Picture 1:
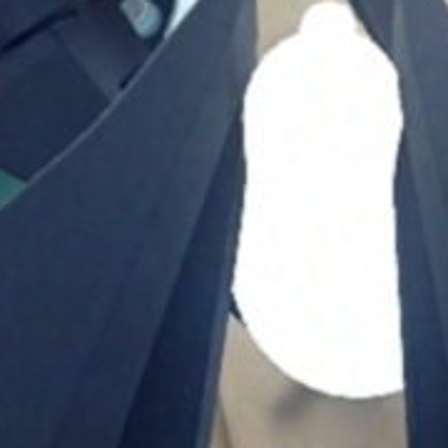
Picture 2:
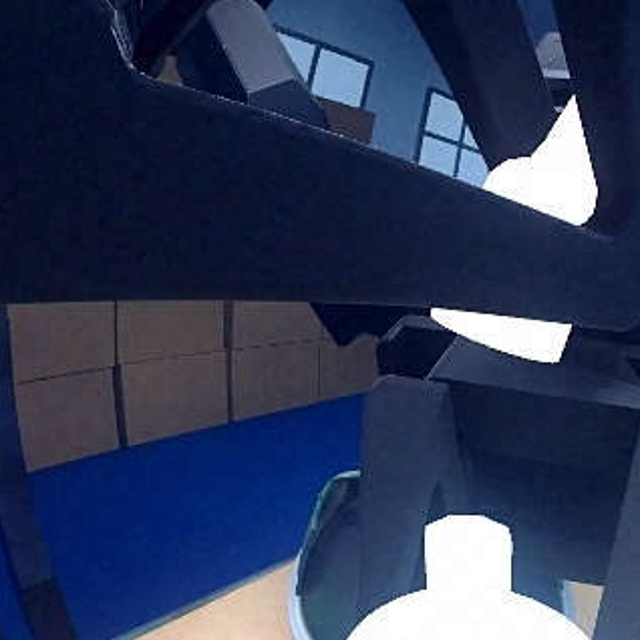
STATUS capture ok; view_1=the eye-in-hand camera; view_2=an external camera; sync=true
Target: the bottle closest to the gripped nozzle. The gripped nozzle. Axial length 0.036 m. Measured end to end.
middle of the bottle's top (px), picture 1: (334, 202)
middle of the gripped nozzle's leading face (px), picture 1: (321, 168)
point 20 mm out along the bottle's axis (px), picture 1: (307, 182)
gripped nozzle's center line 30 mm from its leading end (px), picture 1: (318, 48)
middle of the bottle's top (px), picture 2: (467, 534)
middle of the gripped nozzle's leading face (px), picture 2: (495, 336)
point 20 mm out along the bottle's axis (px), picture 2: (473, 398)
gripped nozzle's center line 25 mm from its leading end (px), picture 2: (572, 148)
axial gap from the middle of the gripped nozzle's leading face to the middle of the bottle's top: 28.7 mm
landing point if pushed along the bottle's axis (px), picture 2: (482, 544)
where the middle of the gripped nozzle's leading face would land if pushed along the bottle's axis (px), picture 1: (357, 199)
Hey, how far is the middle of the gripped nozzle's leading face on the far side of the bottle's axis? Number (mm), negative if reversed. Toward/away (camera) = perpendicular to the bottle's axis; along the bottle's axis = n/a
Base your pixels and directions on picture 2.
-2.5
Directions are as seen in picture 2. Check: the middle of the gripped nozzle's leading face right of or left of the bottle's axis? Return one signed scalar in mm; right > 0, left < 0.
2.1
